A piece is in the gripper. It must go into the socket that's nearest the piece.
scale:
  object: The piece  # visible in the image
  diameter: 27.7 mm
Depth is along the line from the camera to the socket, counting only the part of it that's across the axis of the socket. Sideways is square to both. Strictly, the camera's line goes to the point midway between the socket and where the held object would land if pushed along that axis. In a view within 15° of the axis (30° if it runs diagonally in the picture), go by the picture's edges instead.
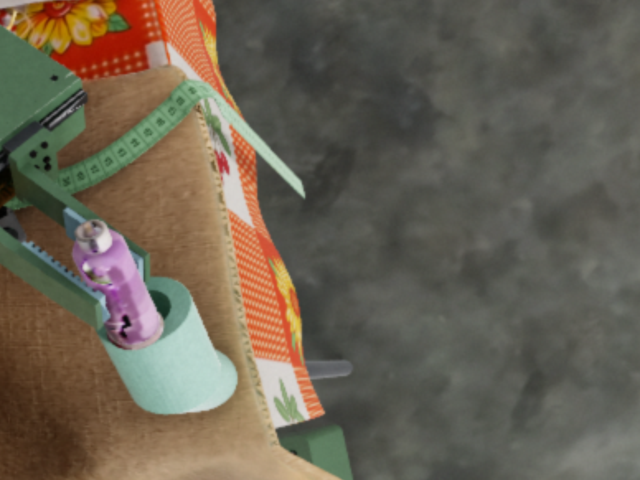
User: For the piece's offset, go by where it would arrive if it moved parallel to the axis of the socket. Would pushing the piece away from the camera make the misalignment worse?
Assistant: No
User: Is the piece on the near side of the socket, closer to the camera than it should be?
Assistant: Yes
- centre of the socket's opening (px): (142,310)
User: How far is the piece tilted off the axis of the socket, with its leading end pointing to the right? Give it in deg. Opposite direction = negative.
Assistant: -2
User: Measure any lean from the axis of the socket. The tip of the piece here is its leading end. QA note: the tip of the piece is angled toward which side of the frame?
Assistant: Left
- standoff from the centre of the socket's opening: 1.4 mm
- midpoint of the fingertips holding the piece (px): (122,291)
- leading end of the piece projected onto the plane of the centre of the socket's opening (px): (136,331)
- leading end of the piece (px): (135,329)
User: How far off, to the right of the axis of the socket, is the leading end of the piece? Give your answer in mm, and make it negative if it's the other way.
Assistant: -6.7
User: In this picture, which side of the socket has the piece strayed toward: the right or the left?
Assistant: It has strayed toward the left.
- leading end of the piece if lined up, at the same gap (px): (141,308)
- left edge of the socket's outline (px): (114,321)
